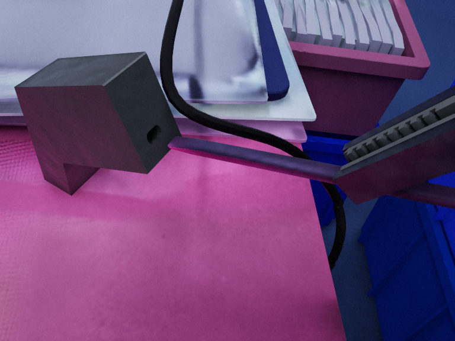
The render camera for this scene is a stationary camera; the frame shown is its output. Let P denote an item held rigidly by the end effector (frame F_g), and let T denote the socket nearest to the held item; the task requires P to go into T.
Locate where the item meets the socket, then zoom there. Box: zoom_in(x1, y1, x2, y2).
zoom_in(140, 70, 260, 190)
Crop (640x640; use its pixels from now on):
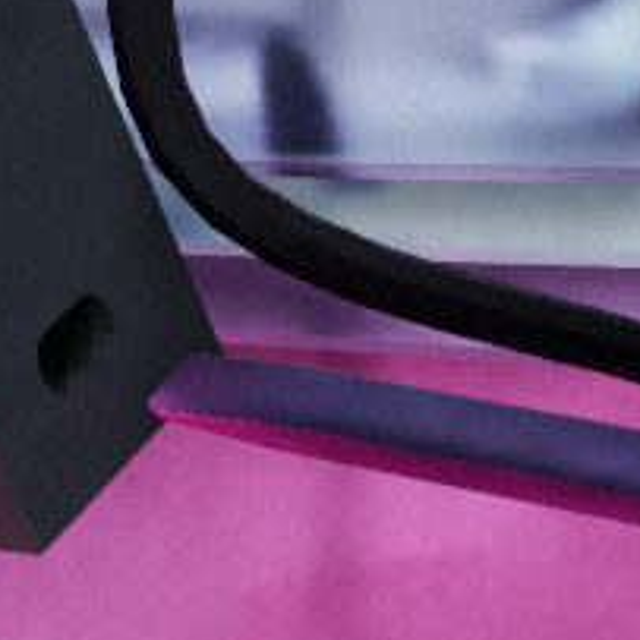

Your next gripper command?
Swing the item's tail end 6° up in the image and 10° closer to the camera, pivoting on its leading end. Move the item 2.4 mm up in the image and 8.1 mm closer to the camera. Then slide it straight in.
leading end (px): [167, 383]
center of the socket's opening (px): [76, 345]
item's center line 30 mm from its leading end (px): [521, 453]
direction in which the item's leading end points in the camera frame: [-0.90, -0.19, 0.39]
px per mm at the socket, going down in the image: 13.5
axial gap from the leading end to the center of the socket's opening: 2.0 mm
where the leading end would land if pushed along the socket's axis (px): [147, 381]
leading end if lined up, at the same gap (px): [96, 346]
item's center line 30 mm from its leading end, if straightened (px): [493, 407]
